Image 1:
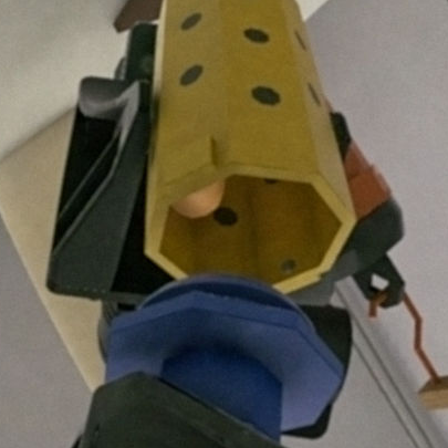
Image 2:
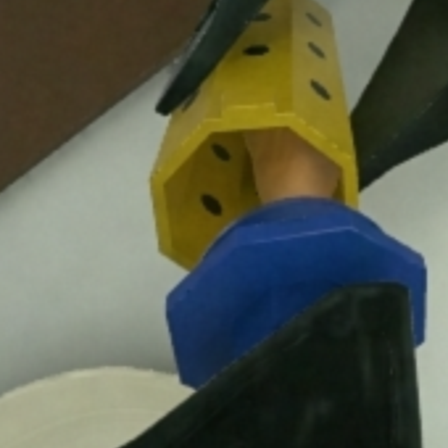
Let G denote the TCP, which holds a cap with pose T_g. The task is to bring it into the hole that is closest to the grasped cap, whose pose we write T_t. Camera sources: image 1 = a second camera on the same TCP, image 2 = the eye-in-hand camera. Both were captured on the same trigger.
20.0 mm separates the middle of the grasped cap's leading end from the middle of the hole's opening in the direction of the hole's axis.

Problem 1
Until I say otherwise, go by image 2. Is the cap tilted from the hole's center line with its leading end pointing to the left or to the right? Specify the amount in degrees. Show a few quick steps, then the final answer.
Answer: Leading end at (295, 261)
10 mm back along its center line: (300, 304)
If it were straight, that would be at (295, 298)
The difference has a component of 4.8 px to the right
At about 5.38 px/mm, that's 4.8 / 5.38 = 0.9 mm
Its tail end leans asin(0.9 / 10) = 5° that way, so its leading end points to the left
Answer: left, 5 deg

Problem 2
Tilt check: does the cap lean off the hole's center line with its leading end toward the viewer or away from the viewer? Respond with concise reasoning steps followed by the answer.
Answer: If it were straight, the cap would be seen about 39° from end-on
It's seen about 49° from end-on
Its tail end leans 49 - 39 = 10° away from the viewer, so its leading end points toward the viewer
Answer: toward

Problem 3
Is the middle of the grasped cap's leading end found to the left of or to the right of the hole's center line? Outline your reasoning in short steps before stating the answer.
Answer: Leading end at (295, 261), hole at (256, 208)
Gap along the axis ≈ 20.0 mm
Pushed straight in, it lands at (294, 202)
Its miss has a component of 37.5 px to the right
Scale that way ≈ 4.44 px/mm
Offset = 37.5 / 4.44 = 8.4 mm
Answer: right

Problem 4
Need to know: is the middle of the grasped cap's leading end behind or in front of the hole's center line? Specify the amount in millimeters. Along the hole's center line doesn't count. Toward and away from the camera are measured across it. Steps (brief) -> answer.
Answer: Image 2: leading end at (295, 261), hole at (256, 208)
Image 1: leading end at (225, 326), hole at (250, 238)
Let g be the gap along the axis, d the offset away from image 2's camera, and s the offset to the right in image 2
s ≈ 8.4 mm
In image 2 it looks 9.8 mm out along the axis: 0.57 g + 0.82 d - 0.04 s = 9.8
In image 1 it looks 18.5 mm out along the axis: 0.78 g - 0.58 d + 0.23 s = 18.5
Solving: g = 20.1 mm, d = -1.6 mm
Answer: in front, 1.6 mm
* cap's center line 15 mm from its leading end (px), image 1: (218, 384)
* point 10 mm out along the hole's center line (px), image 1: (253, 273)
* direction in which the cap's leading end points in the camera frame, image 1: [0.04, -0.63, 0.78]
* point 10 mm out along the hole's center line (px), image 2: (254, 236)
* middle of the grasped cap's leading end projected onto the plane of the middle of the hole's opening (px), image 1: (220, 253)
